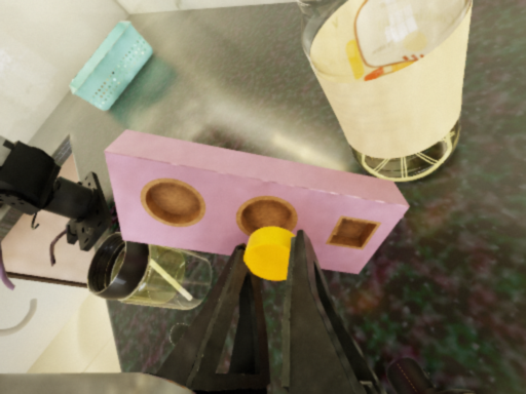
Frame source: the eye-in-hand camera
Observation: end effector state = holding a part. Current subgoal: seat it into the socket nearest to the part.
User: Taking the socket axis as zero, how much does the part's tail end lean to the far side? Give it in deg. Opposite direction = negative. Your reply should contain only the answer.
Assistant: -2
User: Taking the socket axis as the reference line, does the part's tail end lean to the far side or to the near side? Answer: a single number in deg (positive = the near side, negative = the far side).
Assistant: 2
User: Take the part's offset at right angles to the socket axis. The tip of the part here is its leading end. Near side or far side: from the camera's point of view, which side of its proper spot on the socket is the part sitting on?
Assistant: Far side
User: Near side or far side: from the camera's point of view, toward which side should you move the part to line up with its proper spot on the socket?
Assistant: Near side
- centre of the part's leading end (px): [274, 244]
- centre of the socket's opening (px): [266, 219]
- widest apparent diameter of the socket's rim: 52 px
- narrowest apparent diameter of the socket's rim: 38 px
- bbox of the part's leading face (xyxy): [248, 225, 301, 261]
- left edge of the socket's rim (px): [240, 219]
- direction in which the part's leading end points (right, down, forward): [0.16, -0.59, 0.79]
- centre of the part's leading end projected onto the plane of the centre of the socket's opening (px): [274, 223]
